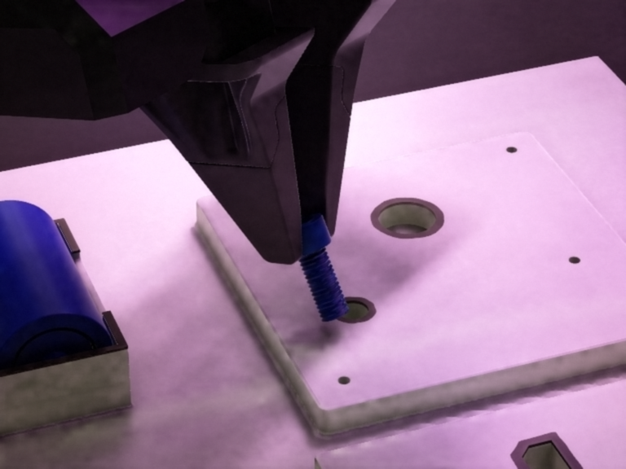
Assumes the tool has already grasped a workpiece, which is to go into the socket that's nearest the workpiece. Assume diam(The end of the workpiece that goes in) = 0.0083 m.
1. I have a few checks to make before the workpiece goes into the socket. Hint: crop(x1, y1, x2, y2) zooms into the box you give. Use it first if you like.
crop(200, 180, 420, 400)
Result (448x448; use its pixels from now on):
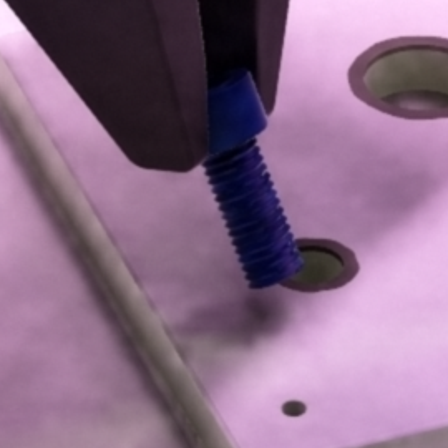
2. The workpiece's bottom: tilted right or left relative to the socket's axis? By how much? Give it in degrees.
Right, 20.7°
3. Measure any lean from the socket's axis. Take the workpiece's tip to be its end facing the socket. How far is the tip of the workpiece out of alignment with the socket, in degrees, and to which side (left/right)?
20.7 degrees, right
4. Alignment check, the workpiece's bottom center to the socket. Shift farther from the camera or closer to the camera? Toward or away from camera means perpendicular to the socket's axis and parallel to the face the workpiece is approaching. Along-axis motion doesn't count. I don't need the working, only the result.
Farther
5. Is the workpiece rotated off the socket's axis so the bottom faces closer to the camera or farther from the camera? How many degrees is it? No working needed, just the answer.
Closer, 21.2°
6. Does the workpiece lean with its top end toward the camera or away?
away
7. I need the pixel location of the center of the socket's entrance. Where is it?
x=311, y=264
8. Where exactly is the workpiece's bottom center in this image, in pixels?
x=276, y=276
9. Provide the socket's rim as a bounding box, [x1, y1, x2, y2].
[279, 245, 343, 283]
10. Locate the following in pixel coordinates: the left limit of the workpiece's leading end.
x=247, y=287
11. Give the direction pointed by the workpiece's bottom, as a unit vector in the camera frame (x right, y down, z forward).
[0.35, 0.91, 0.21]
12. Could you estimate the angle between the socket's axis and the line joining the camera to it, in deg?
53.7°
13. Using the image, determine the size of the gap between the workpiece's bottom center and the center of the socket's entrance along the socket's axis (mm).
4.6 mm
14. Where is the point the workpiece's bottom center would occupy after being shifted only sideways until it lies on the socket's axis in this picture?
x=311, y=237
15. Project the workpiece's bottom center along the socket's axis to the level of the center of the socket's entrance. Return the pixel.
x=276, y=304
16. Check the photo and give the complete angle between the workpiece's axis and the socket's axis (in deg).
29.3°
